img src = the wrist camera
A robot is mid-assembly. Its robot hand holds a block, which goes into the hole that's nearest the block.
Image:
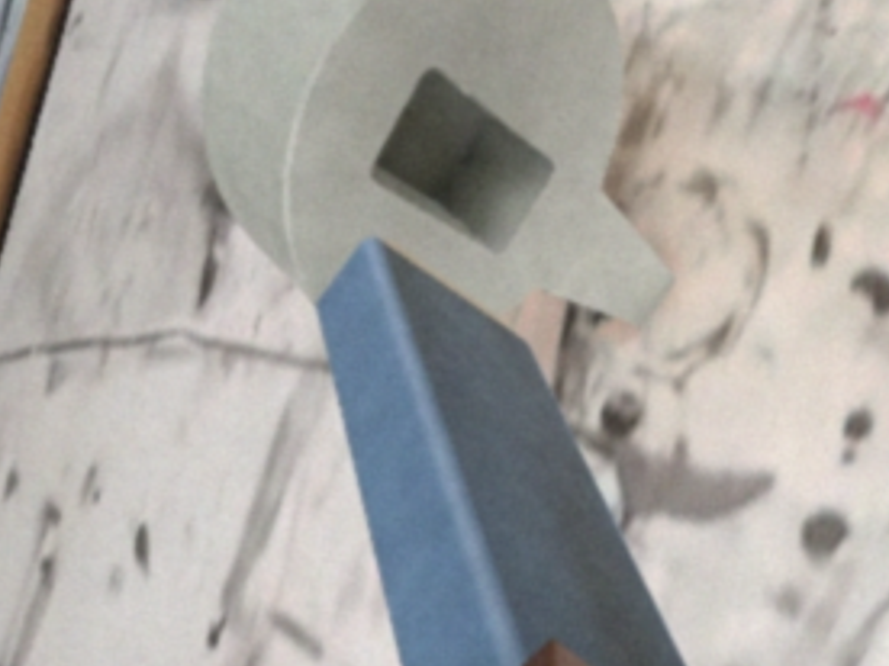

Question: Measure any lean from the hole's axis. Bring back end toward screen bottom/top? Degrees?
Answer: Toward screen top, 12°
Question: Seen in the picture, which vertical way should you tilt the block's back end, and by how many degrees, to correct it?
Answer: Up, 12°
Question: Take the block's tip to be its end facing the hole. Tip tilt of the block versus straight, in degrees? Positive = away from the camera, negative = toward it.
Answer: +20°
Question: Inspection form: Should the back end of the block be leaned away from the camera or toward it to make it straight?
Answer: The back end should be leaned 20° away from the camera.
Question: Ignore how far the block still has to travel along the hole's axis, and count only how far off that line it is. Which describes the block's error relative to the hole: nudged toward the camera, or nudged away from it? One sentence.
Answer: It's nudged toward the camera.
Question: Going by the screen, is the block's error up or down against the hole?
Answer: The error is down on the screen.
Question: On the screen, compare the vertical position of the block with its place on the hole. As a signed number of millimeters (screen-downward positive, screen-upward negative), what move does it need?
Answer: -25.4 mm
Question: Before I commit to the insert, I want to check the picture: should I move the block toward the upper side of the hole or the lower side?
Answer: Move it toward the upper side in the picture.
